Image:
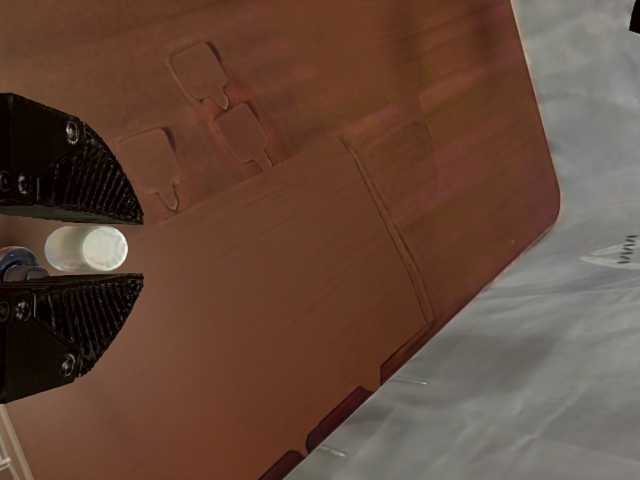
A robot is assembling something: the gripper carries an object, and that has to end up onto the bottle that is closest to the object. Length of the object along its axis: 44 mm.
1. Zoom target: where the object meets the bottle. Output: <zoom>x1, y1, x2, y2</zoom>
<zoom>0, 160, 160, 320</zoom>
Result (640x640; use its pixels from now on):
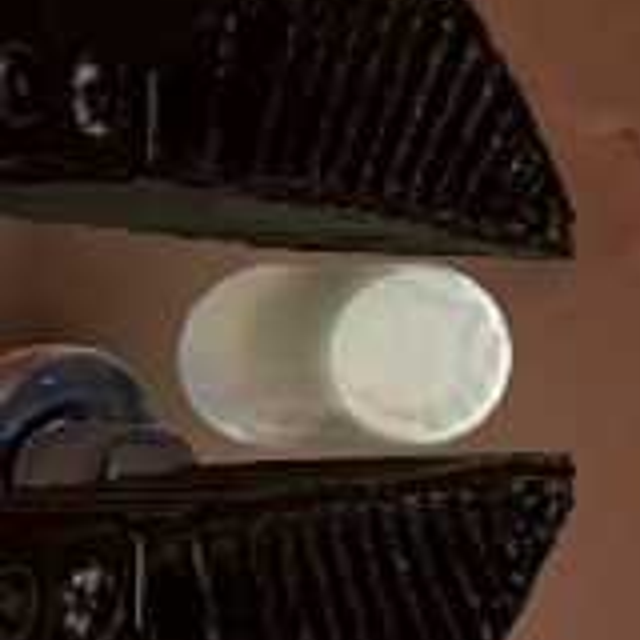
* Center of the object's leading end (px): (276, 355)
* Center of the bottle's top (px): (143, 481)
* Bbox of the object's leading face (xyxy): [176, 264, 371, 446]
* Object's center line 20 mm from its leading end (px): (336, 355)
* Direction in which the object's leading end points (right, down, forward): [-0.63, 0.01, 0.78]
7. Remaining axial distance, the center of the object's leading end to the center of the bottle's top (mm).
Hard to tell when looking along the axis: probably 46 to 75 mm. A look from the side would help.
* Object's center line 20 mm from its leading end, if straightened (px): (337, 353)
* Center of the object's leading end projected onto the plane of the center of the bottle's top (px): (145, 359)
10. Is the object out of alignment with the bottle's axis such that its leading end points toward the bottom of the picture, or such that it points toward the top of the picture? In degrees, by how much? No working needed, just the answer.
1° up
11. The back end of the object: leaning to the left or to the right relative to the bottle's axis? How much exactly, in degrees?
0°
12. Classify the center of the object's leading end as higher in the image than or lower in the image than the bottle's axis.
Higher
